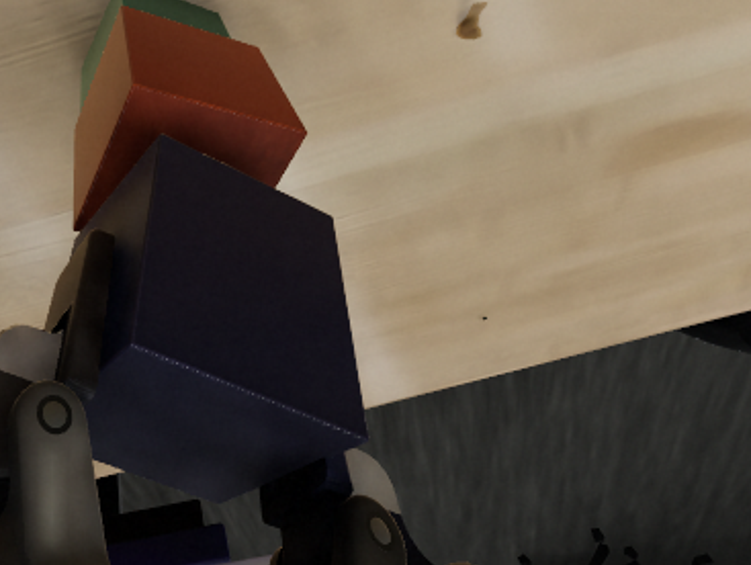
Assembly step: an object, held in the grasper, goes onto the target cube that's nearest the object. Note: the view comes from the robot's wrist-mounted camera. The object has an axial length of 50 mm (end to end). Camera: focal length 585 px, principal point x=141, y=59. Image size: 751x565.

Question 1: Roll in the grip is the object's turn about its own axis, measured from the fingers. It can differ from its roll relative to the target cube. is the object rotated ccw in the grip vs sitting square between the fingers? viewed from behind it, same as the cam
no
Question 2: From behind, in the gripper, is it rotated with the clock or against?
with
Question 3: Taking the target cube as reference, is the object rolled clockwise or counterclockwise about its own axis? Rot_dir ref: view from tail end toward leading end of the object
clockwise
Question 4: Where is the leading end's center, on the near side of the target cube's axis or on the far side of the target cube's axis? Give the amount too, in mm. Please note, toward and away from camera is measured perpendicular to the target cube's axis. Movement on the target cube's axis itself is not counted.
far side, 7 mm
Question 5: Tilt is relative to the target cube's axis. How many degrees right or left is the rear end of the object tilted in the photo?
14° left.
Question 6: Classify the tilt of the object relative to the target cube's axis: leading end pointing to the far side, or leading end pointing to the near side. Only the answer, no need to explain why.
near side
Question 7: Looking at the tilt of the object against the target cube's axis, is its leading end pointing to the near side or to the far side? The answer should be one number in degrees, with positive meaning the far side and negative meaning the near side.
-6
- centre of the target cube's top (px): x=187, y=183
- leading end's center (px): x=196, y=227
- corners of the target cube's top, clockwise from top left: x=132, y=83, x=310, y=132, x=231, y=265, x=70, y=231
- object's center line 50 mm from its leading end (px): x=181, y=437
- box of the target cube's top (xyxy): [70, 83, 310, 265]
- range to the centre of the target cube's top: 16.3 cm
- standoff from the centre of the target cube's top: 9 mm
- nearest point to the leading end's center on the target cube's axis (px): x=193, y=207
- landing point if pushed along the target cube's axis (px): x=190, y=202
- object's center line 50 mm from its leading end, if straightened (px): x=241, y=419
